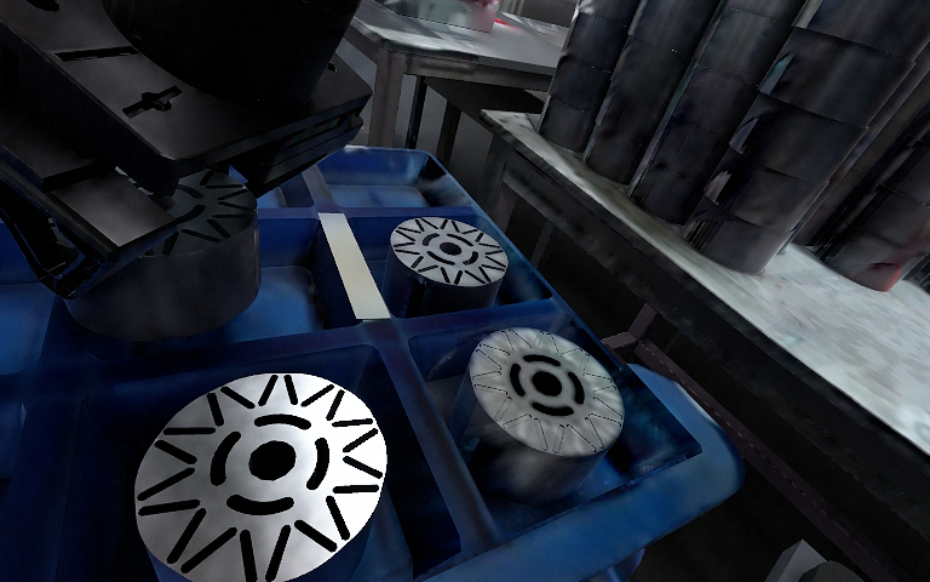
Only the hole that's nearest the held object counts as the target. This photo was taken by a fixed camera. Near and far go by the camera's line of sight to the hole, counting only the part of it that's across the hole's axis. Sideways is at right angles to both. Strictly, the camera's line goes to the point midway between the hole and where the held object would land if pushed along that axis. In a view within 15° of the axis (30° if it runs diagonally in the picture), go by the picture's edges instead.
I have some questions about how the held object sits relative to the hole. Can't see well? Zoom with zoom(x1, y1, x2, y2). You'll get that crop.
zoom(0, 42, 540, 582)
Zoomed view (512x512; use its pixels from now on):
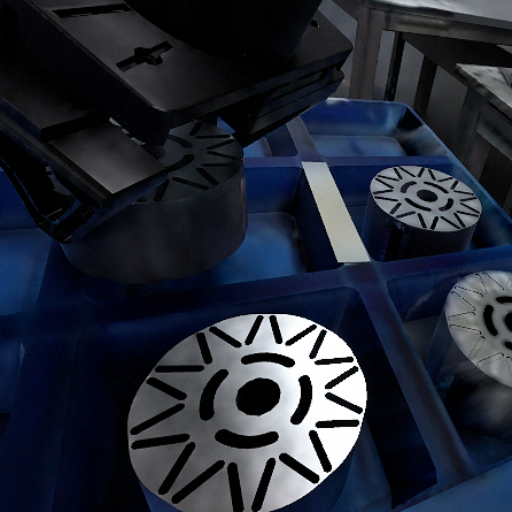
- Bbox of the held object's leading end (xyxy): [60, 184, 247, 283]
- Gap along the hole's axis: 4.8 mm
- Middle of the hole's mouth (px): (220, 217)
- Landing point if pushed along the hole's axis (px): (164, 235)
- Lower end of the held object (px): (162, 227)
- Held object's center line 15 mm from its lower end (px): (157, 201)
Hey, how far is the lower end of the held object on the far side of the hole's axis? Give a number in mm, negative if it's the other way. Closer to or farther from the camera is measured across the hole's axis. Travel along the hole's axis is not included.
-10.4
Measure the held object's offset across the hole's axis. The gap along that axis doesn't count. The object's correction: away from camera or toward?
Away from the camera.
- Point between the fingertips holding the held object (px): (143, 188)
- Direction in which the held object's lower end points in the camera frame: [-0.23, 0.77, 0.60]
